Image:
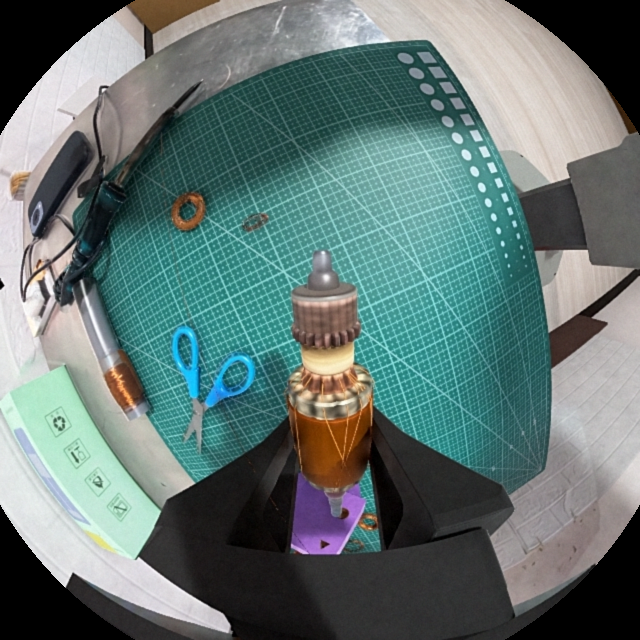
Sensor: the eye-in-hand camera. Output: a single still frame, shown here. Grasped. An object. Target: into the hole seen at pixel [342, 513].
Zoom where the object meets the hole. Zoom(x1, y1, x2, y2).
zoom(300, 500, 400, 600)
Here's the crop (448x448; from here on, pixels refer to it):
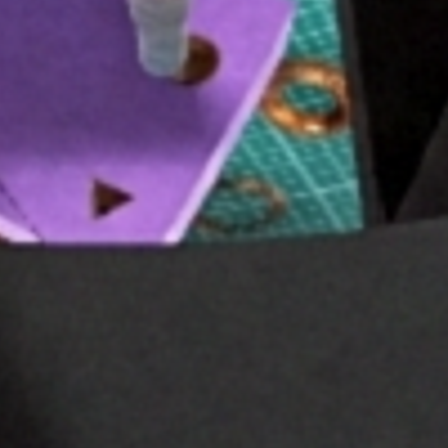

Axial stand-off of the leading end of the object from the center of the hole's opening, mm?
Unclear from this far: roughly 21 to 43 mm. A closer look would settle it.

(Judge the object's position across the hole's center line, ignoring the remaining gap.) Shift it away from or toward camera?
Away

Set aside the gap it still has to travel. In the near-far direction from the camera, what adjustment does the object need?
Move it farther from the camera.
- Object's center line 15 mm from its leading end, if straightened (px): (163, 26)

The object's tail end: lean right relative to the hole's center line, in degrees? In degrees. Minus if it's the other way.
-1
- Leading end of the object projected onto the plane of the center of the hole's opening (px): (163, 117)
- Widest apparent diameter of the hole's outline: 55 px
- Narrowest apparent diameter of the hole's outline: 47 px

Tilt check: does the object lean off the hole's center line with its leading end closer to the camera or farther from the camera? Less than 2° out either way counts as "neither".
Closer

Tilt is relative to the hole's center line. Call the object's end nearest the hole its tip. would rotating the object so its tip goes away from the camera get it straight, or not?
yes
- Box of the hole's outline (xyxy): [163, 36, 219, 83]
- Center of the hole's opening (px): (191, 59)
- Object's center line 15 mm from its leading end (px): (161, 14)
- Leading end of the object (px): (163, 59)
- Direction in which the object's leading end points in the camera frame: [0.06, 0.93, 0.36]
